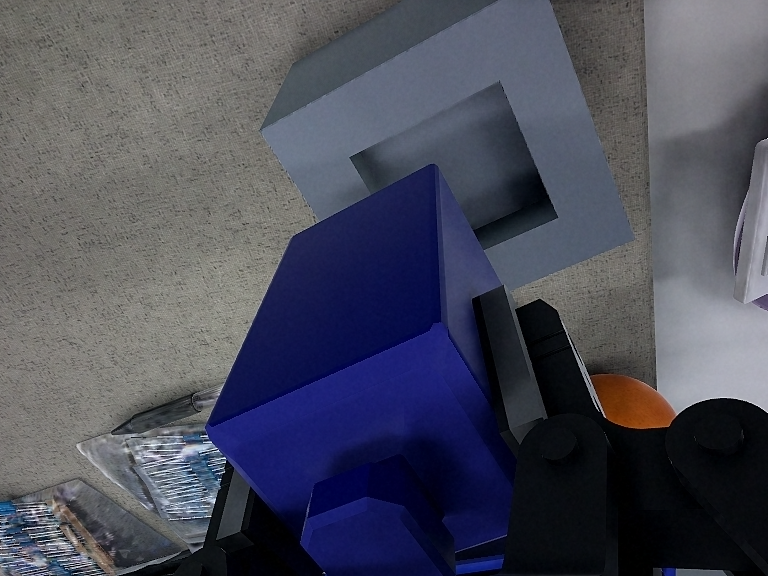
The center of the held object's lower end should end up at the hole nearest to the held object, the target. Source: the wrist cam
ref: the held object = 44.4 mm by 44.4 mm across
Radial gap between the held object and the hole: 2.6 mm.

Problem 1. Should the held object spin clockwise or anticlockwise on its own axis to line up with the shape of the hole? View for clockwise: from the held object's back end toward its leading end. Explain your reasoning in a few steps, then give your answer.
Across its leading end, its midline runs from (332, 300) to (474, 231)
Matched to the hole, that would run from (330, 298) to (475, 234)
So it's rolled about 2° anticlockwise
=> clockwise
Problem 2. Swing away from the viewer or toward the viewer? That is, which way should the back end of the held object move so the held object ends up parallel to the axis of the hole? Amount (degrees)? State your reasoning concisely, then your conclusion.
If it were straight, the held object would be seen about 32° from end-on
It's seen about 27° from end-on
Its back end leans 32 - 27 = 5° toward the viewer, so its leading end points away from the viewer
=> away, 5 degrees
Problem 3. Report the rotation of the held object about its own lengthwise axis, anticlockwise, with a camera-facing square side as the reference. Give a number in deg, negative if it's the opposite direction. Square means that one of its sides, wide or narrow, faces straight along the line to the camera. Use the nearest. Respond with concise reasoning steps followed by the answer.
Across its leading end, its midline runs from (332, 300) to (474, 231)
Square to the camera, that would run from (320, 261) to (481, 273)
So it's rolled about 33° anticlockwise
=> +33
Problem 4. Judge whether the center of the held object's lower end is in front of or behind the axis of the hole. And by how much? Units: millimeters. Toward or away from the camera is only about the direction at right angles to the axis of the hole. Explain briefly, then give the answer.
Leading end at (400, 267), hole at (456, 188)
Gap along the axis ≈ 34.2 mm
Pushed straight in, it lands at (399, 210)
Its miss has a component of 15.8 px away from the viewer
Scale that way ≈ 2.88 px/mm
Offset = 15.8 / 2.88 = 5.5 mm
=> behind, 5.5 mm
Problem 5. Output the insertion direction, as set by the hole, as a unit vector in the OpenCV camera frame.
[0.01, -0.56, 0.83]
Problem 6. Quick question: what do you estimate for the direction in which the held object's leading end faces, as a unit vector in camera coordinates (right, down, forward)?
[0.06, -0.48, 0.88]
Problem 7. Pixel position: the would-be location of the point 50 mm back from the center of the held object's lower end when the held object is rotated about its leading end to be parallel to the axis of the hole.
(402, 394)
